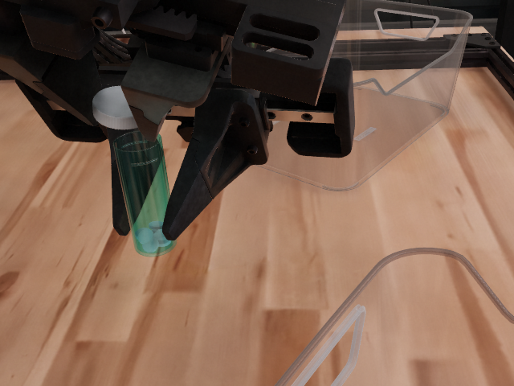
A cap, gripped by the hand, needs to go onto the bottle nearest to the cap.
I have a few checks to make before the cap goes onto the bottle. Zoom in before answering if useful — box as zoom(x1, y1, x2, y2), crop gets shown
zoom(70, 60, 180, 170)
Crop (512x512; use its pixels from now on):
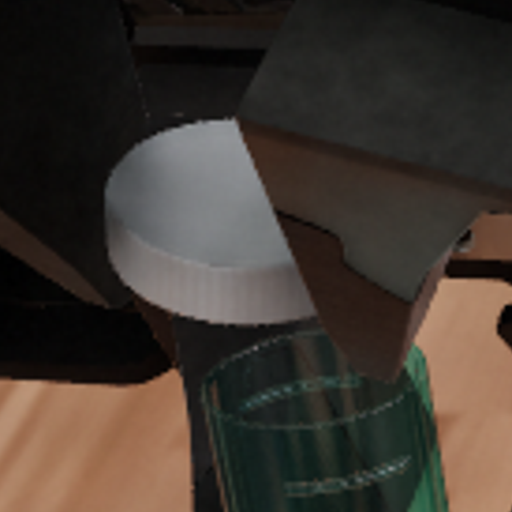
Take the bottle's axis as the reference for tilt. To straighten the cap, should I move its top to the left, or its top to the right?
Top to the left
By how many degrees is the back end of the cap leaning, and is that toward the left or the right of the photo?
7°, toward the right.
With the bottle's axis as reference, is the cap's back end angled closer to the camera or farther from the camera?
closer
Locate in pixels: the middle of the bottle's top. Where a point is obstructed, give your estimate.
(313, 374)
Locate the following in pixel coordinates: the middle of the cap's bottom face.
(245, 247)
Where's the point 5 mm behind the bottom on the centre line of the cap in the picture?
(245, 204)
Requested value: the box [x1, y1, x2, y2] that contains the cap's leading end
[108, 173, 381, 326]
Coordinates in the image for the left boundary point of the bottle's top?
(197, 392)
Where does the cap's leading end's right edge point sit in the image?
(381, 242)
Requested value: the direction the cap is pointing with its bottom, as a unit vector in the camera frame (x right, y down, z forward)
[-0.13, 0.74, 0.65]
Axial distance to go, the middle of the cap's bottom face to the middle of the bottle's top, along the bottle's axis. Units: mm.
14.1 mm
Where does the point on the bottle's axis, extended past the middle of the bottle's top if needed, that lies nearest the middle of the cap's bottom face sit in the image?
(291, 244)
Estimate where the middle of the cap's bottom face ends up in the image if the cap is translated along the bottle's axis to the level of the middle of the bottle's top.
(268, 377)
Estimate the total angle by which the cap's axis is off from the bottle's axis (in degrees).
14°
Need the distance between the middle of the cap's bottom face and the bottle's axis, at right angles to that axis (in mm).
4.5 mm
